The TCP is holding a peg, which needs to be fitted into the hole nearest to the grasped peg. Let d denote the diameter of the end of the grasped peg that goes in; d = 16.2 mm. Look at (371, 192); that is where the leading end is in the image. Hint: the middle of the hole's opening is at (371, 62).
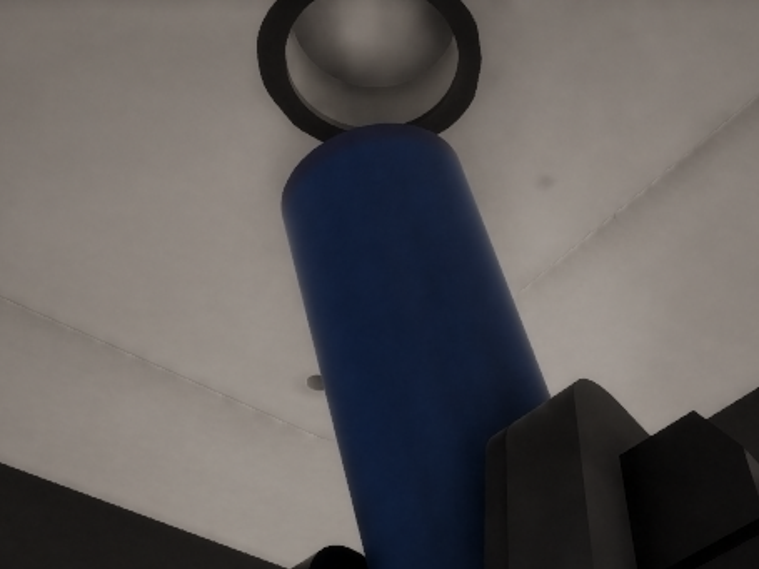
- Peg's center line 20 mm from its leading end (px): (427, 374)
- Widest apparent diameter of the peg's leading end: 186 px
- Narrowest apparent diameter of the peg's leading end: 132 px
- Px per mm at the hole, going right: 10.1
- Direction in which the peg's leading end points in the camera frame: [-0.22, -0.80, 0.55]
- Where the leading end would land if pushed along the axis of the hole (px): (377, 61)
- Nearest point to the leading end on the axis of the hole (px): (365, 194)

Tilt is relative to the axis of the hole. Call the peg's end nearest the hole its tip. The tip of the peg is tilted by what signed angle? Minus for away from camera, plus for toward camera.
+3°

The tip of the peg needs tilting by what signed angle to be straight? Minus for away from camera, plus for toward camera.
-3°

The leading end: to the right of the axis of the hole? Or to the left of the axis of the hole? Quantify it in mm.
1 mm right

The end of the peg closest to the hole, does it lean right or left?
It leans left.

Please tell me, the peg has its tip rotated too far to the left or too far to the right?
Too far to the left.
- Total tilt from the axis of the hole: 14°
